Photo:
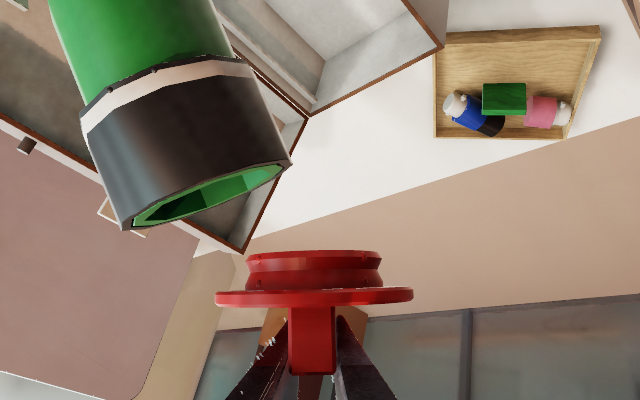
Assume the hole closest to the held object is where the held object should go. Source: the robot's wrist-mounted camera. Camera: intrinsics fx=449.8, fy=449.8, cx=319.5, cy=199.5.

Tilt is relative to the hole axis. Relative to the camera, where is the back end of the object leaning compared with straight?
Toward the camera
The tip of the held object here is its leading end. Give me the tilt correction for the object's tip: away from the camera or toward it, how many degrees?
Toward the camera, 5°
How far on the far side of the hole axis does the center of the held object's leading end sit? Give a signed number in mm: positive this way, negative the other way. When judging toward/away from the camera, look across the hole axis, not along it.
-21
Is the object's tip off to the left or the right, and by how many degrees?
The right, 22°
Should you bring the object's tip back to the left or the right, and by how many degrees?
The left, 22°
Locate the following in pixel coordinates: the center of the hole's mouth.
(210, 196)
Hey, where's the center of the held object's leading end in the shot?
(313, 255)
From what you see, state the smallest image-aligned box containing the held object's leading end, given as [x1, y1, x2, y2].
[245, 249, 380, 259]
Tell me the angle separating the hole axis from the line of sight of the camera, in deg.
81°
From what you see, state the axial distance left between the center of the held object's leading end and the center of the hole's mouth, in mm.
31 mm
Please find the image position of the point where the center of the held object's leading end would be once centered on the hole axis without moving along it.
(245, 281)
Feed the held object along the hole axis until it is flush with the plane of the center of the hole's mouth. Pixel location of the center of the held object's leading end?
(273, 160)
